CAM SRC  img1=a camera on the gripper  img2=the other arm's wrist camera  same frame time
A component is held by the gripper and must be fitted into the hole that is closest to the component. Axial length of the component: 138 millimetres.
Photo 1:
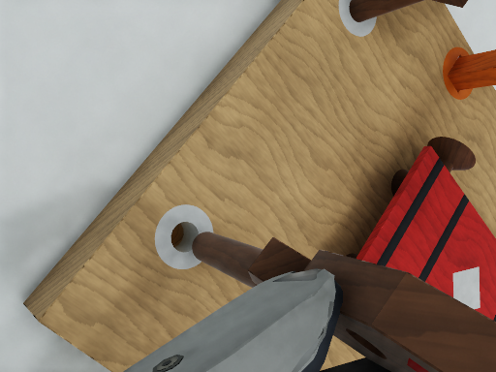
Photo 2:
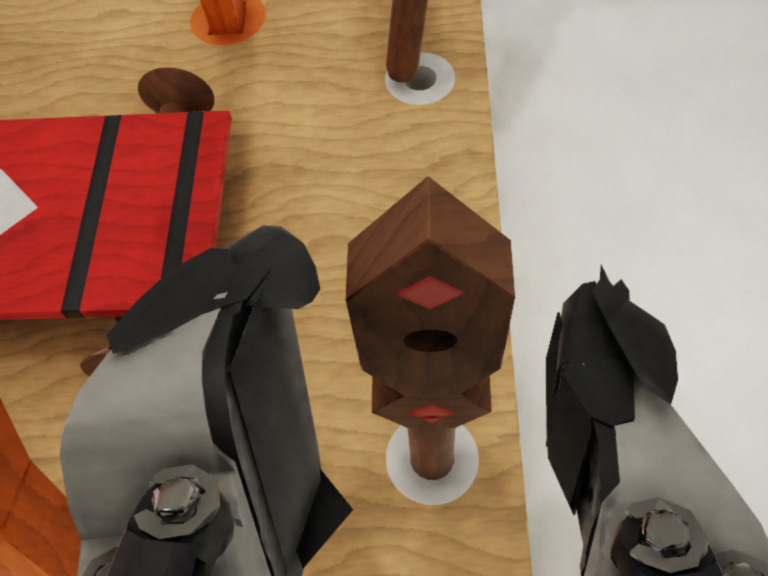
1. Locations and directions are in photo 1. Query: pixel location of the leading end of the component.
[203, 245]
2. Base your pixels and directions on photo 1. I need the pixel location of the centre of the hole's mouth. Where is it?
[185, 237]
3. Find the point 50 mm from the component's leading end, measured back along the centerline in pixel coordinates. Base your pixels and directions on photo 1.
[255, 267]
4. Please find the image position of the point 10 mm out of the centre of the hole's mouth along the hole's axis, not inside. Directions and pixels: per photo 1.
[197, 239]
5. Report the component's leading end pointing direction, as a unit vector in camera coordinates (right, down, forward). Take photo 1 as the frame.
[-0.37, -0.02, 0.93]
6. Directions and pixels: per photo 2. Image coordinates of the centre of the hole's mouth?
[420, 78]
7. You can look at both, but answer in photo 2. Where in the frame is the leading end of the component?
[400, 74]
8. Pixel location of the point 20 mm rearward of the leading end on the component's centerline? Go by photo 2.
[407, 23]
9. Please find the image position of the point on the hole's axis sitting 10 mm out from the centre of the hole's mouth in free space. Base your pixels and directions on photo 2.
[419, 56]
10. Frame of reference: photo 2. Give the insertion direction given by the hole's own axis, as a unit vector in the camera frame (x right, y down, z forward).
[0.06, 0.48, 0.88]
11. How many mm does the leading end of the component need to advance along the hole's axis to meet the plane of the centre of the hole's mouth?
3.5 mm
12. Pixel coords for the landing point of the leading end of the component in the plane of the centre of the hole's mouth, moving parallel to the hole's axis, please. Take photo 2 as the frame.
[401, 82]
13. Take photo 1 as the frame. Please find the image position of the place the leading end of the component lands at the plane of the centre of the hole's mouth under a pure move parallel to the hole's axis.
[199, 244]
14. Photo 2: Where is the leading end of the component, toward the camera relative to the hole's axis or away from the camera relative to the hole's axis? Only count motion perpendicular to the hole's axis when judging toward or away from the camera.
Toward
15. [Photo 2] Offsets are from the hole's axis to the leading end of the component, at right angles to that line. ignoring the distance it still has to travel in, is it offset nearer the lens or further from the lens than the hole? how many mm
nearer the lens, 1.5 mm
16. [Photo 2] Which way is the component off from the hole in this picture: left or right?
left
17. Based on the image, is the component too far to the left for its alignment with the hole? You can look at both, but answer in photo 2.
Yes
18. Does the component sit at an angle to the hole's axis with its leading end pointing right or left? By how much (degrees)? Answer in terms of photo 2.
Left, 8 degrees
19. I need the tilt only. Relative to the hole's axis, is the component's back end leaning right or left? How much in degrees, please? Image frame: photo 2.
Right, 8 degrees
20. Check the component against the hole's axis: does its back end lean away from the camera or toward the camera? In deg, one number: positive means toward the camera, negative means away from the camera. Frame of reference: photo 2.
-7
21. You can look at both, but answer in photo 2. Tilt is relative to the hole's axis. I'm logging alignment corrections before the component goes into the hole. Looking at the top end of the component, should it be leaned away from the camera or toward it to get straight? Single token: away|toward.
toward
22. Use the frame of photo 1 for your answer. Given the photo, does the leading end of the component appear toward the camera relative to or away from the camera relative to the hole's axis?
Away
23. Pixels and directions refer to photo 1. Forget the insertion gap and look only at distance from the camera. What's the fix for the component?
Move it toward the camera.
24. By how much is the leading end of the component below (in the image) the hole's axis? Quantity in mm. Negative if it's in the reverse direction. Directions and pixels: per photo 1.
1.4
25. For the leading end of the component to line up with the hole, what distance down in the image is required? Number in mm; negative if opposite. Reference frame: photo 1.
-1.4
